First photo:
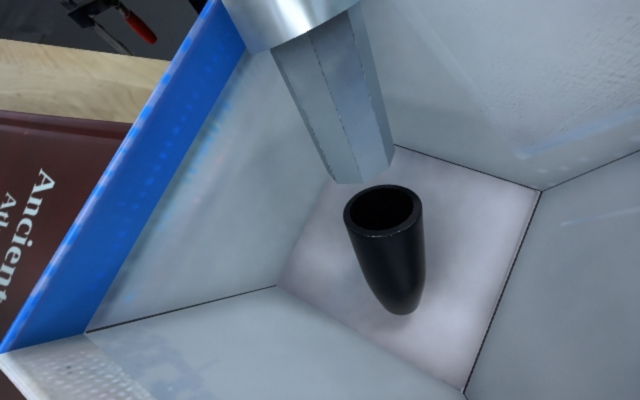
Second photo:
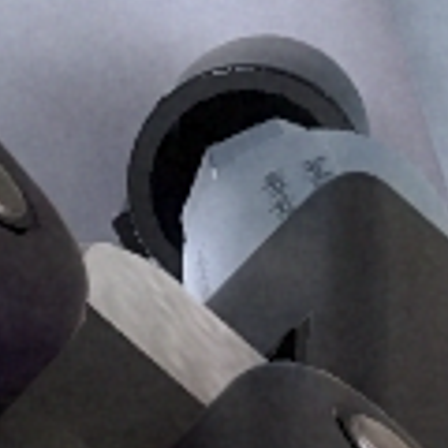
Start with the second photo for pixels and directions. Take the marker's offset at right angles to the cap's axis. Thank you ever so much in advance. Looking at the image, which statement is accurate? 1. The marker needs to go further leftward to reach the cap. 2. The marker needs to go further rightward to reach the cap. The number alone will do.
1
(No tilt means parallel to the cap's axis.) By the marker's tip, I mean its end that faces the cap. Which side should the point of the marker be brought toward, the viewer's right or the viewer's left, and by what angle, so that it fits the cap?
The viewer's right, 7°
